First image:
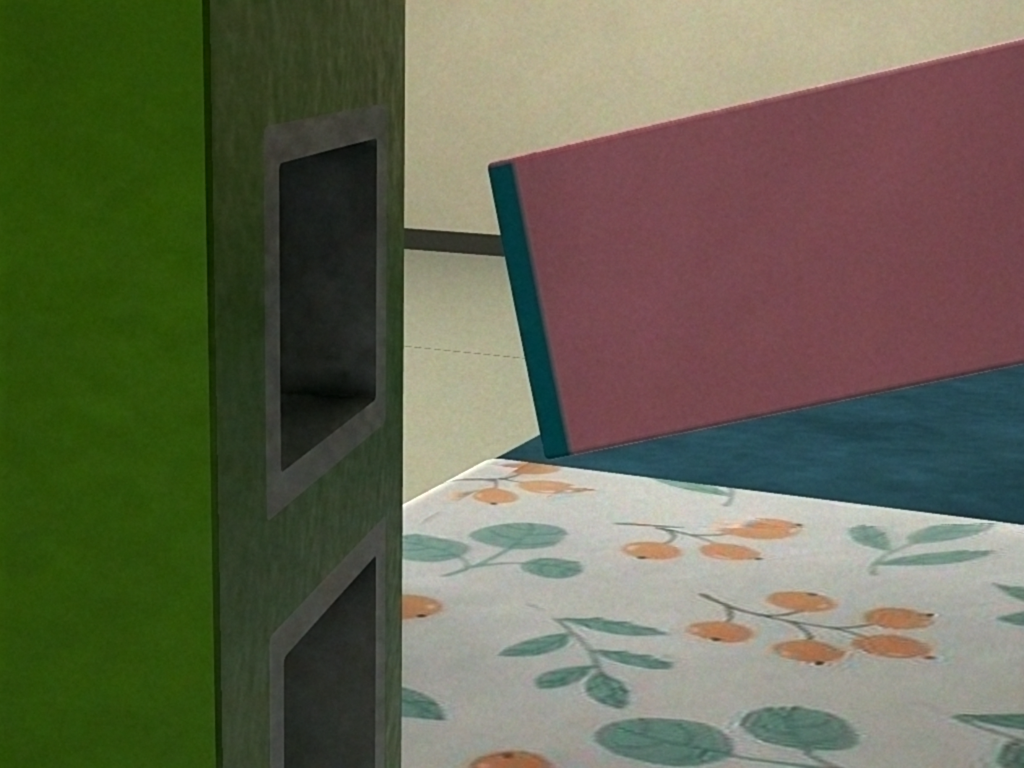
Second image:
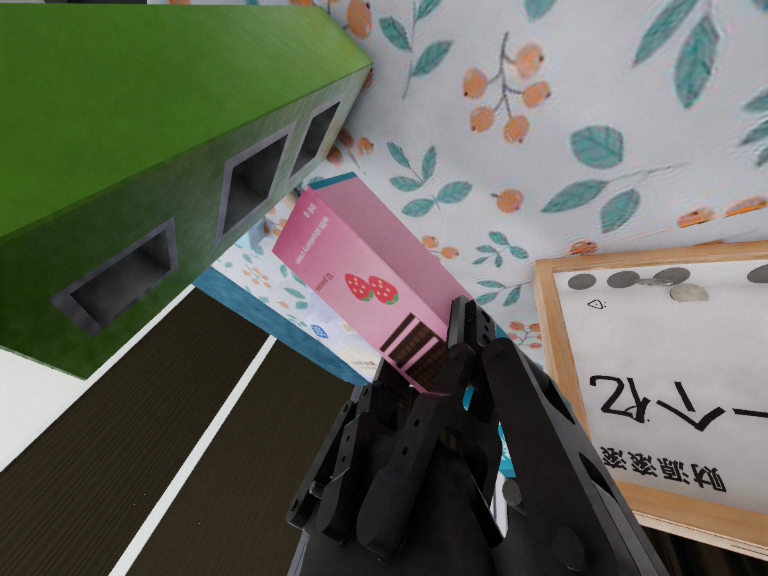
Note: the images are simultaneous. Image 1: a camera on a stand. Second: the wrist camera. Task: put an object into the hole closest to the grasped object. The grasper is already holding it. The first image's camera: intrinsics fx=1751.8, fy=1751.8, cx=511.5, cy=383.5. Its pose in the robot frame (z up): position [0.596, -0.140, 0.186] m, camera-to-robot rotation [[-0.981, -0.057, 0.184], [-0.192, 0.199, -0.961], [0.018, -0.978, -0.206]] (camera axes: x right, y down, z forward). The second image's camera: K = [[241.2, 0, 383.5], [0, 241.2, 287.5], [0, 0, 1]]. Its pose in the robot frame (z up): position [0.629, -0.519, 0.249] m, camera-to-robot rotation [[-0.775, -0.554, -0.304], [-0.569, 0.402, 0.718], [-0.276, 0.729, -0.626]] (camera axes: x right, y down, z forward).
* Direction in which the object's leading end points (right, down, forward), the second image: [-0.70, -0.70, -0.11]
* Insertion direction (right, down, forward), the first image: [-0.98, -0.06, 0.18]
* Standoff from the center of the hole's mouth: 32.0 mm
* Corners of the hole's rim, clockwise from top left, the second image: (232, 167), (288, 133), (267, 197), (222, 236)
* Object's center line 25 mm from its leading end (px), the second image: (342, 241)
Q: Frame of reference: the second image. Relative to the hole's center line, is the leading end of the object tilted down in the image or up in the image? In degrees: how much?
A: 9 degrees up
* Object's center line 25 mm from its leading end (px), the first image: (695, 276)
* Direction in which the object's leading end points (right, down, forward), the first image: [-0.96, 0.20, 0.19]
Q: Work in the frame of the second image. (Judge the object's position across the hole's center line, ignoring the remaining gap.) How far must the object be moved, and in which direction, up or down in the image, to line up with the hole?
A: 8.4 mm down
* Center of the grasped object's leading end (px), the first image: (542, 309)
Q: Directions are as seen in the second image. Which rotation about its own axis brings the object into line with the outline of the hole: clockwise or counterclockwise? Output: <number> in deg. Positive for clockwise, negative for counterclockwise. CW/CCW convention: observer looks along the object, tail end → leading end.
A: -8
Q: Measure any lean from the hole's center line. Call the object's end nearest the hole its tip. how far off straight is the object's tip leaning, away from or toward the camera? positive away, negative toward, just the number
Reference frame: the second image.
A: +12°
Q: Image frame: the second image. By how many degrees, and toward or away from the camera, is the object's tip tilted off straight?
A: 12 degrees, away from the camera.
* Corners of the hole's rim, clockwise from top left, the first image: (278, 161), (376, 138), (376, 399), (280, 473)
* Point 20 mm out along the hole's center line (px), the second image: (286, 209)
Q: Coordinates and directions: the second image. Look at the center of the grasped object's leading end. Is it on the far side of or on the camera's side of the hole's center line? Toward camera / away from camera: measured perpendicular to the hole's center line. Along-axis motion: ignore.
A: Camera's side
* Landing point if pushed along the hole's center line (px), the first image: (349, 300)
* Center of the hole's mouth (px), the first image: (332, 293)
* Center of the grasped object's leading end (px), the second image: (311, 210)
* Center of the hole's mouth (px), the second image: (254, 186)
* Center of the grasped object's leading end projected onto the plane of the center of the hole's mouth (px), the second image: (260, 171)
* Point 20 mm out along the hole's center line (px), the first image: (456, 299)
